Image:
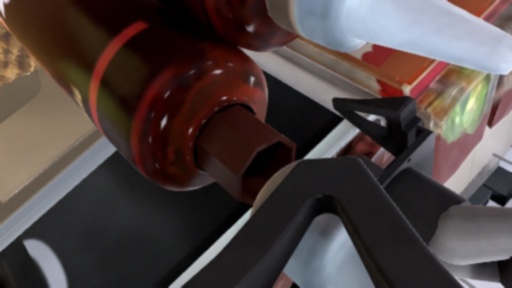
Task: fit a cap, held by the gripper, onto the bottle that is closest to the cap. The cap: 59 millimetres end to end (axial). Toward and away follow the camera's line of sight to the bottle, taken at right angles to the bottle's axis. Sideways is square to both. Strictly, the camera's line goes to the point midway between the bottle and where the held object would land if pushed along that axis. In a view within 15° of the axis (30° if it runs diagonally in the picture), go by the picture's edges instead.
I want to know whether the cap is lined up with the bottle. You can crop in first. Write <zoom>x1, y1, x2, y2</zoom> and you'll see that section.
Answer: <zoom>230, 88, 430, 288</zoom>
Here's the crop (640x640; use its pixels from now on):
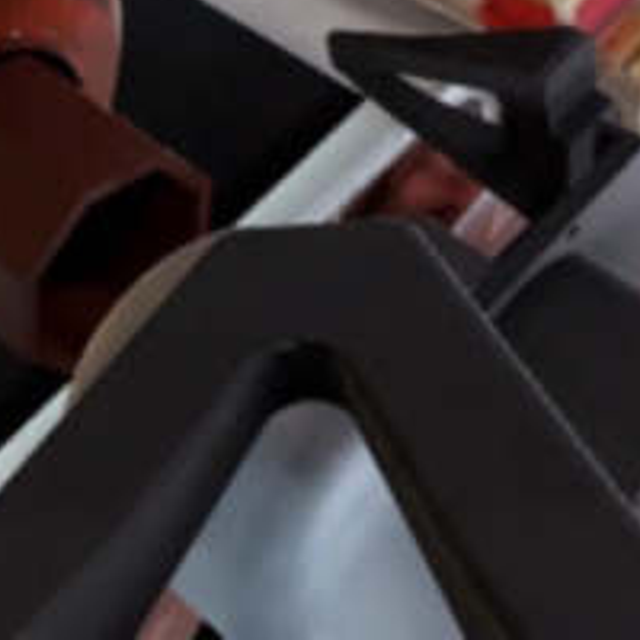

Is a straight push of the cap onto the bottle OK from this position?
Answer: No. Tilt the cap's back end 9° away from the camera, pivoting on its leading end. Shift the cap 2.8 mm up in the image and 2.2 mm toward the camera. Then slide it straight on.
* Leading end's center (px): [197, 376]
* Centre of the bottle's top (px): [119, 269]
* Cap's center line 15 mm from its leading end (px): [324, 480]
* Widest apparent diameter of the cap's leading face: 342 px
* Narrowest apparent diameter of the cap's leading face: 205 px
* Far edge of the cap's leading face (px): [272, 434]
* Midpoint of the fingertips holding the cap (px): [341, 368]
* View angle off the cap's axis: 53°
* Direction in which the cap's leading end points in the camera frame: [-0.57, -0.42, 0.71]
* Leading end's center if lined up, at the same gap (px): [209, 341]
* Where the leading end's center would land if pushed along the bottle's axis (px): [109, 303]
